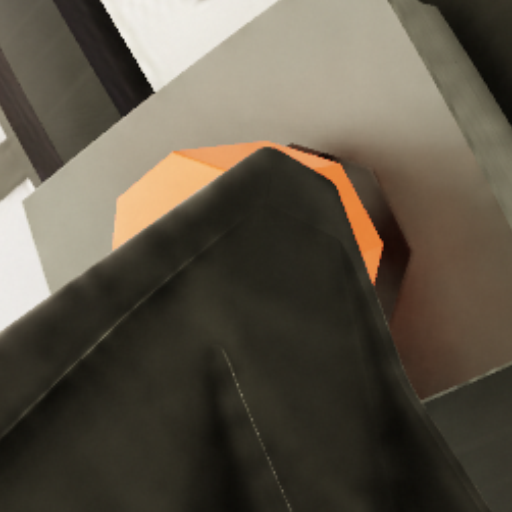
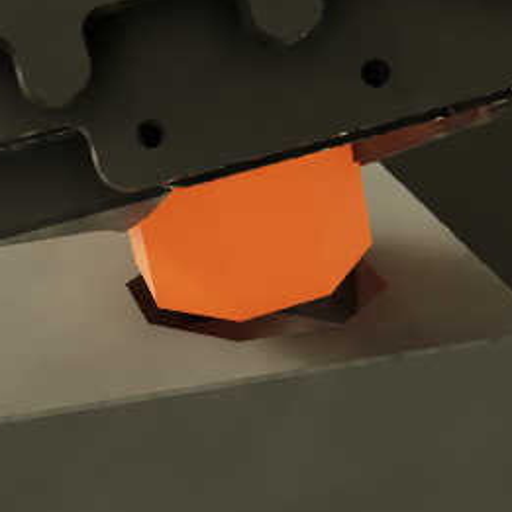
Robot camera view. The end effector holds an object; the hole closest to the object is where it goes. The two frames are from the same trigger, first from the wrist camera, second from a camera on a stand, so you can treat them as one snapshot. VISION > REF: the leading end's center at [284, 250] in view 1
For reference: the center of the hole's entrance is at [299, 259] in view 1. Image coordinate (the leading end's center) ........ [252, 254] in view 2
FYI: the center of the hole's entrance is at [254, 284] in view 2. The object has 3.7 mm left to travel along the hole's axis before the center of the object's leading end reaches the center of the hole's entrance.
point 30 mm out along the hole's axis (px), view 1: [171, 269]
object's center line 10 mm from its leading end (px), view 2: [239, 191]
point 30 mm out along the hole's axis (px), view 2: [243, 70]
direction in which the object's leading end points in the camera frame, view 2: [0.23, 0.85, 0.48]
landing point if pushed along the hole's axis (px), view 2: [253, 280]
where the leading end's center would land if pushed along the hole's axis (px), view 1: [296, 249]
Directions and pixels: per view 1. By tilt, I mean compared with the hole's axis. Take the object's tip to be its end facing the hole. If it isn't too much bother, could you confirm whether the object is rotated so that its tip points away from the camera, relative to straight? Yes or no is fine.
No
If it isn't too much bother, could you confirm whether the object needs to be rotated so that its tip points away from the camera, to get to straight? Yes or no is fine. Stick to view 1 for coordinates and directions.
Yes
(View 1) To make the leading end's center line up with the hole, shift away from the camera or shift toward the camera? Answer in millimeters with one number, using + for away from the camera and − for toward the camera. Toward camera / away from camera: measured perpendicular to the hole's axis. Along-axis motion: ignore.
-0.3
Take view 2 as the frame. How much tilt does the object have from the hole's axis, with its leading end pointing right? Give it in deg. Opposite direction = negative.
7
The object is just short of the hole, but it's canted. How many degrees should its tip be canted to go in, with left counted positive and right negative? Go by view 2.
+7°
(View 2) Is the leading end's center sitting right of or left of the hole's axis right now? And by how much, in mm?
left, 0.1 mm
